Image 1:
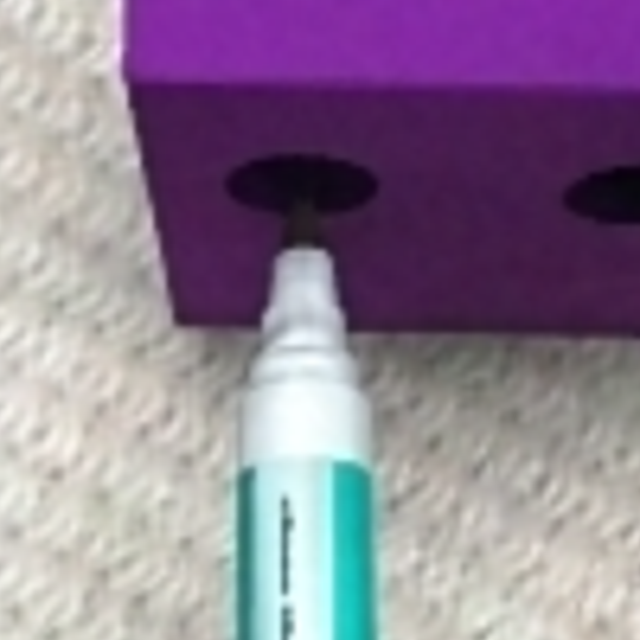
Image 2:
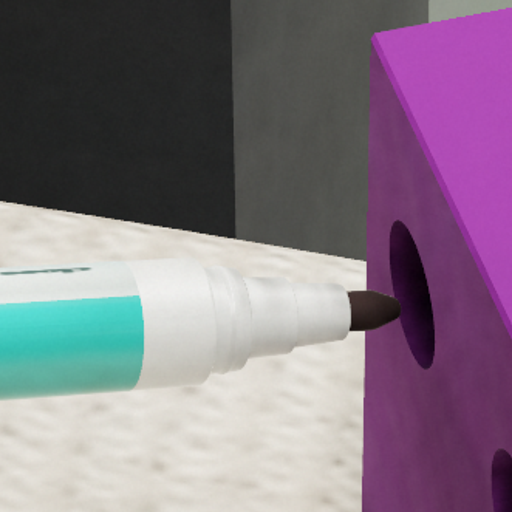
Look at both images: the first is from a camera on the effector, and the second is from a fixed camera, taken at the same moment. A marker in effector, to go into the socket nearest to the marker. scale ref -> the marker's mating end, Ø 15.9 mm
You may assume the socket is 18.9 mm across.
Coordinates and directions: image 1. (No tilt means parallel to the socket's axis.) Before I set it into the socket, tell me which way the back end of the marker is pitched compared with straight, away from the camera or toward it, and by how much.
Toward the camera by 11°
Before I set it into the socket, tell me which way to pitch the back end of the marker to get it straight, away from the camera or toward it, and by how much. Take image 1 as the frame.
Away from the camera by 11°
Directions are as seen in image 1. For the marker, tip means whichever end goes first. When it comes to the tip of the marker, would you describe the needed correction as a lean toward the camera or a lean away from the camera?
Toward
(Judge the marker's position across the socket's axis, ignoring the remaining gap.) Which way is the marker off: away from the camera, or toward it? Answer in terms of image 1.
away
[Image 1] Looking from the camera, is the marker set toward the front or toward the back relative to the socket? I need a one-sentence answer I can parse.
It is set toward the back.
